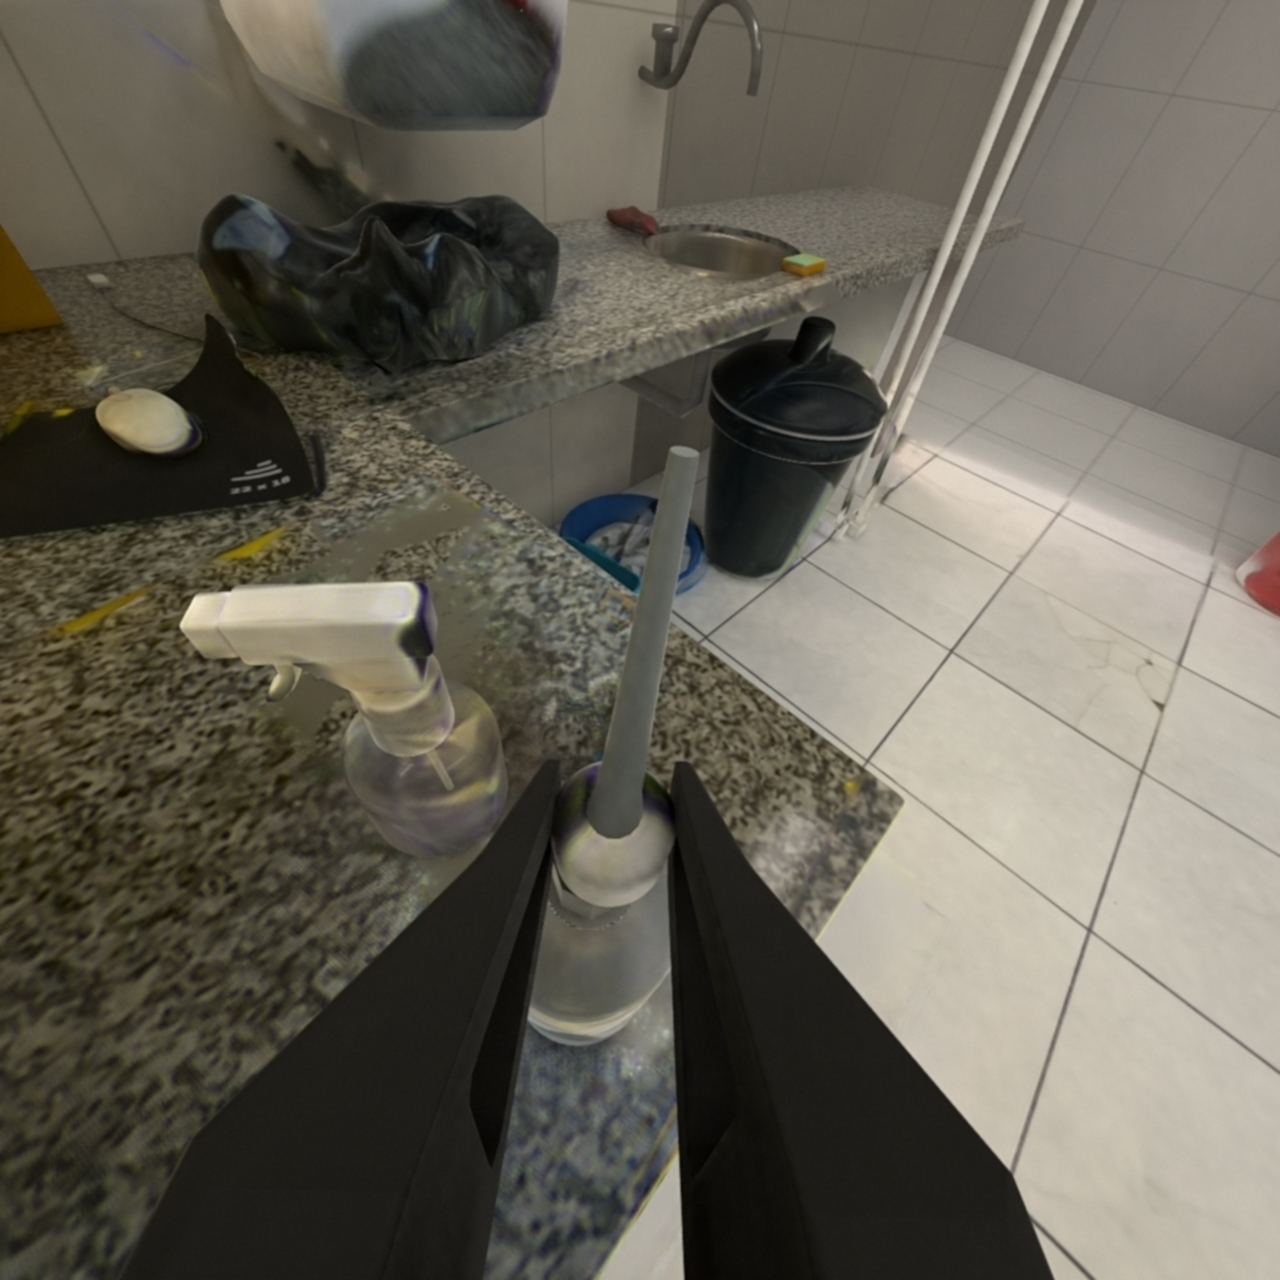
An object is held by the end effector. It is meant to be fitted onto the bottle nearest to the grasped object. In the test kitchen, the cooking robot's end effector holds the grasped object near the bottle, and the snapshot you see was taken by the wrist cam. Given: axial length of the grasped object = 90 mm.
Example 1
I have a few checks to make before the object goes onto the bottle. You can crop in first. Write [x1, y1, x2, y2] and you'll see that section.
[430, 640, 740, 950]
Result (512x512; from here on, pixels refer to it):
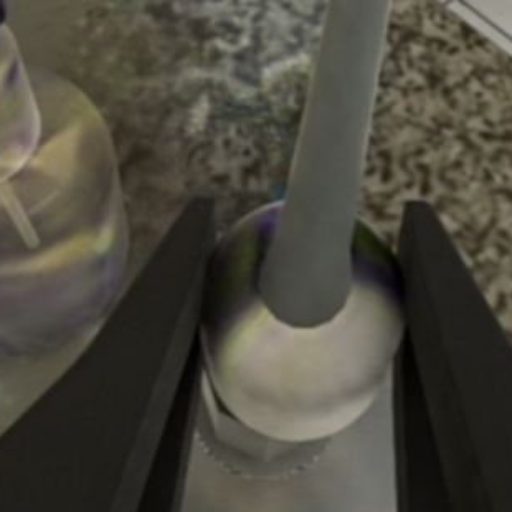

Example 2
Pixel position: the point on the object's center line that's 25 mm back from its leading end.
(306, 276)

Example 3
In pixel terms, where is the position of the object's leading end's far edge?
(311, 250)

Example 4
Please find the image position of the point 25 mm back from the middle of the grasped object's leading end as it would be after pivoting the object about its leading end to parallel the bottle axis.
(312, 262)

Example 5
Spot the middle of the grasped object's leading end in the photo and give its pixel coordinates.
(298, 339)

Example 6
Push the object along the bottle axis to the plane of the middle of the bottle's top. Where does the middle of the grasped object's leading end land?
(294, 363)

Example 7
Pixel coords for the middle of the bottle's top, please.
(270, 359)

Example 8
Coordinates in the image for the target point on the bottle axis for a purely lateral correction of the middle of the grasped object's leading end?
(273, 334)

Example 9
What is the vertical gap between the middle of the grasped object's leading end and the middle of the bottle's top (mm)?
9.7 mm

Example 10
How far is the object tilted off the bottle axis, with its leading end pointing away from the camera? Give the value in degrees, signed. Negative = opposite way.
4

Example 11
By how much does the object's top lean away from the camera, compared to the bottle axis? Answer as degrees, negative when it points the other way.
-4

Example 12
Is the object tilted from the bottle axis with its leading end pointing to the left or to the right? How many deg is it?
right, 1°

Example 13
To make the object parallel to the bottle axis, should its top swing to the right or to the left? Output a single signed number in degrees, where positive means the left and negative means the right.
-1

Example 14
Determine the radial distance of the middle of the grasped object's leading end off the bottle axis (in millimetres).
3.5 mm
